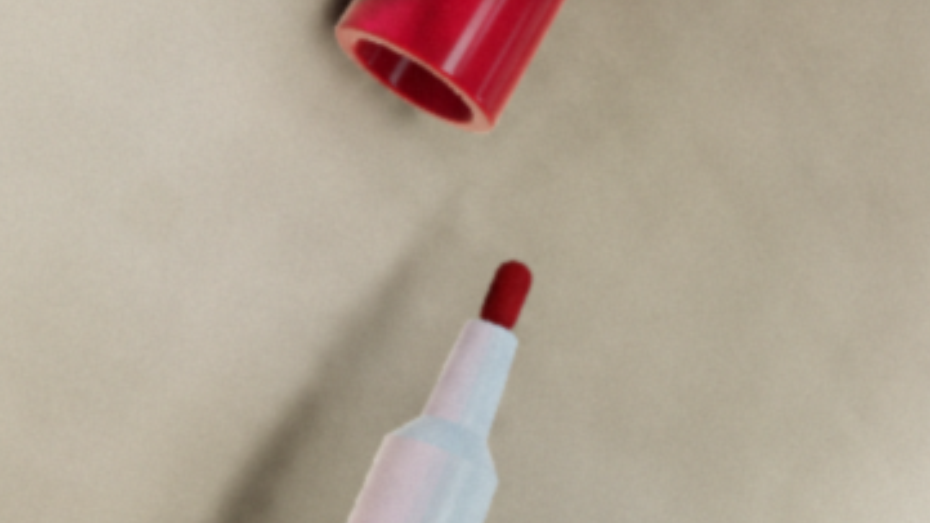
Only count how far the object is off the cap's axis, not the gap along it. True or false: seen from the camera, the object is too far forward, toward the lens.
False
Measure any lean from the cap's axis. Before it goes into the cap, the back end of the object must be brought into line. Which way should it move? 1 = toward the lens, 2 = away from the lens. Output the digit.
2
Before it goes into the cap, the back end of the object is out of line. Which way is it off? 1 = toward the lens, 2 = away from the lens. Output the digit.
1
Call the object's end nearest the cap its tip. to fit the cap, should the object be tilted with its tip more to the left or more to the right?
right
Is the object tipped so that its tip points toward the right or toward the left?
Its tip points toward the left.
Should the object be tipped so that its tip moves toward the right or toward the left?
Its tip should move toward the right.
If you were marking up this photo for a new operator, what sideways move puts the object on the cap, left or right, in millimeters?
Left, 17.0 mm
